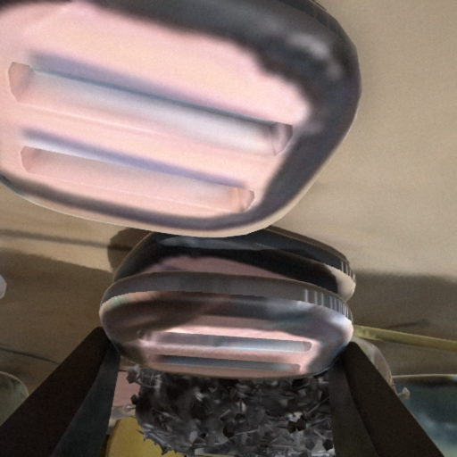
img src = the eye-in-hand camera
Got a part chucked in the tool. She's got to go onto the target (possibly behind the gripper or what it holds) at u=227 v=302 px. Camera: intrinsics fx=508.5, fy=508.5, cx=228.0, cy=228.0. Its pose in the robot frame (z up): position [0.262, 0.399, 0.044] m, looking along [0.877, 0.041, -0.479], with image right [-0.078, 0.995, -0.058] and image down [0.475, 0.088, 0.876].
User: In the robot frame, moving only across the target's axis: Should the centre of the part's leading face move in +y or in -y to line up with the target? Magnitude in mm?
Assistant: +y, 0.3 mm
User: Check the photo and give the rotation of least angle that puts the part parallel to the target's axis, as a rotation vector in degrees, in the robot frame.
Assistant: [-1, 2, 0]
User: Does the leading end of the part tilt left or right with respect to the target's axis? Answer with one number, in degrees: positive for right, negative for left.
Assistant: 1
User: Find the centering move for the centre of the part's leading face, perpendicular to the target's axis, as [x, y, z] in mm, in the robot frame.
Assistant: [4.5, 0.3, 0.0]
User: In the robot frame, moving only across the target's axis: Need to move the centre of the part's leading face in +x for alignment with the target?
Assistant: Yes
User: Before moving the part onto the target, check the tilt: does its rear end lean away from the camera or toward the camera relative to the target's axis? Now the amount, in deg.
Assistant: Toward, 2°
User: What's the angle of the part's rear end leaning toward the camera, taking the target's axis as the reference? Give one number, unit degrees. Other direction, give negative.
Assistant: 2
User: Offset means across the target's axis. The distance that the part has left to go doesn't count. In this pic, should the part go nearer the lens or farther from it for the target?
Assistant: Farther
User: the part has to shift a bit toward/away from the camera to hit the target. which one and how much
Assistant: away, 4.5 mm
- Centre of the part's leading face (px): (226, 318)
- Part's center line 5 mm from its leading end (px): (224, 343)
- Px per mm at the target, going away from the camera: 1.7
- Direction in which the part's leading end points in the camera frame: [0.07, -0.86, 0.50]
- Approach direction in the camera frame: [0.06, -0.88, 0.48]
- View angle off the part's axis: 70°
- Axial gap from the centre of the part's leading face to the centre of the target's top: 4.9 mm
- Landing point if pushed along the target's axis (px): (228, 294)
